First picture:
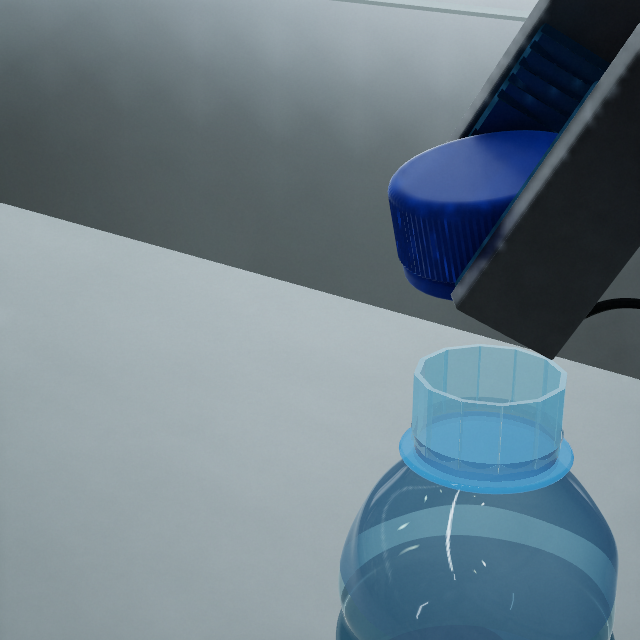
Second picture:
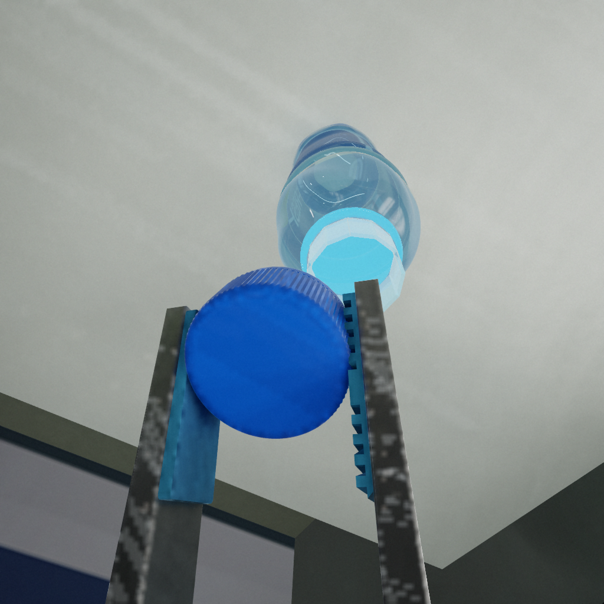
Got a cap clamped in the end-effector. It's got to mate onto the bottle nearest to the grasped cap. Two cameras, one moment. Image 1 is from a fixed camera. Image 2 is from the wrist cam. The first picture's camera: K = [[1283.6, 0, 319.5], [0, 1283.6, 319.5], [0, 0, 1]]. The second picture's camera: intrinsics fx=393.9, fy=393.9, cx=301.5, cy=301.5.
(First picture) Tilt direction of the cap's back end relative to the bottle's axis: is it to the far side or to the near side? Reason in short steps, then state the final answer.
If it were straight, the cap would be seen about 72° from end-on
It's seen about 65° from end-on
Its back end leans 72 - 65 = 7° to the near side, so its leading end points to the far side
=> Near side

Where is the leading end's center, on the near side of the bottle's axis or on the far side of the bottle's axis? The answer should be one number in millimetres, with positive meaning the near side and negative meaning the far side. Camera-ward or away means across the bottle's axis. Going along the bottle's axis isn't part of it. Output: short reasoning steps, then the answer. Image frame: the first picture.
The first picture: leading end at (501, 257), bottle at (490, 373)
The second picture: leading end at (281, 335), bottle at (355, 279)
Let g be the gap along the axis, d the offset away from the first picture's camera, and s the offset to the right in the first picture
s ≈ 0.8 mm
In the first picture it looks 24.0 mm out along the axis: 0.92 g + 0.4 d = 24.0
In the second picture it looks -23.2 mm across the axis (right is positive): 0.97 d - 0.24 s = -23.2
Solving: g = 36.4 mm, d = -23.7 mm
=> 23.7

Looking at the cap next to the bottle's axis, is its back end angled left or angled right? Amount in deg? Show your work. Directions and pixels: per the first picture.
Leading end at (501, 257)
20 mm back along its center line: (487, 167)
If it were straight, that would be at (507, 162)
The difference has a component of 19.3 px left
At about 5.04 px/mm, that's 19.3 / 5.04 = 3.8 mm
Its back end leans asin(3.8 / 20) = 11° that way, so its leading end points right
=> Left, 11°

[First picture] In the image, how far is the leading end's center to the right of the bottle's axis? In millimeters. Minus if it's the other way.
0.8

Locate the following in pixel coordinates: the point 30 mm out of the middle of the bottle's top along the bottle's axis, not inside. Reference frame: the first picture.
(498, 251)

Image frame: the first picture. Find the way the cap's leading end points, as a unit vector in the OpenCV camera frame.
[0.20, 0.88, 0.44]

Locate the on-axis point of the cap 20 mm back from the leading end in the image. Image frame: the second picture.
(263, 368)

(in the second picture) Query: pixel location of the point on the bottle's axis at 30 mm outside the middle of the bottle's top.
(362, 324)

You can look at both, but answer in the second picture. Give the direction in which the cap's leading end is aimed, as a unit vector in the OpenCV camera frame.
[0.16, -0.31, 0.94]

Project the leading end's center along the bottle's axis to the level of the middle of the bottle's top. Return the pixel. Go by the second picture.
(289, 279)

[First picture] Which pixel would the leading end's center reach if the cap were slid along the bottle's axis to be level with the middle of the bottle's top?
(491, 416)
